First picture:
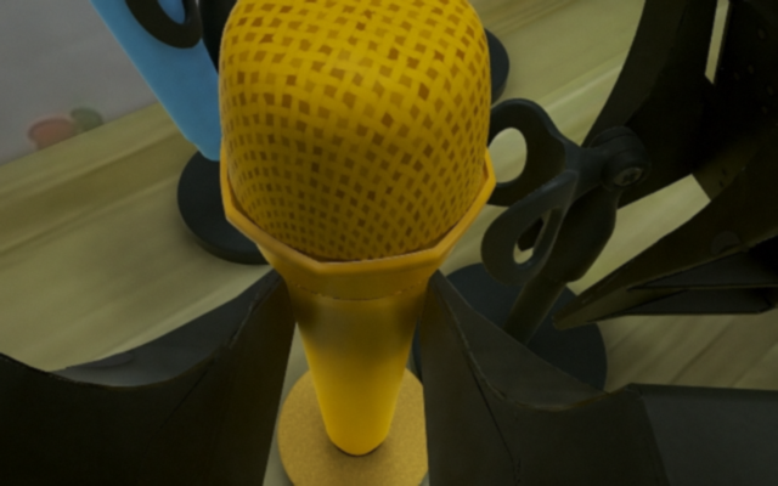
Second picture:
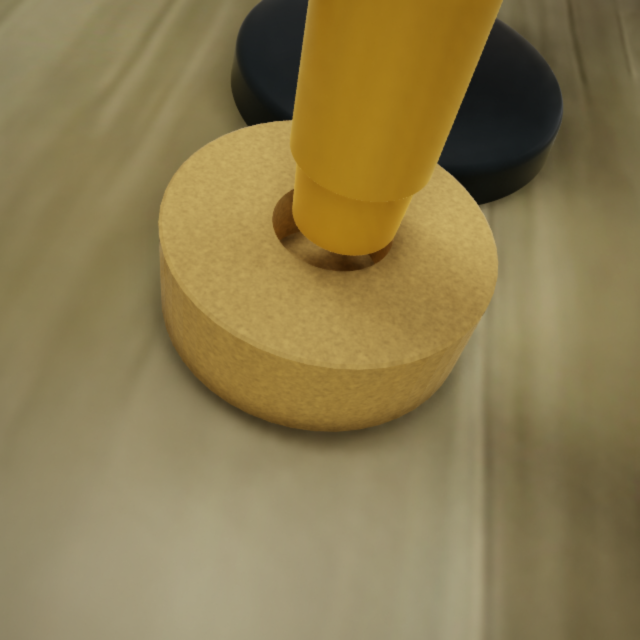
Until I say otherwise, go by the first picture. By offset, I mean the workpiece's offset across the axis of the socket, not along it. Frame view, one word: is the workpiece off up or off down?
down

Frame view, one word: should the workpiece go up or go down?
up
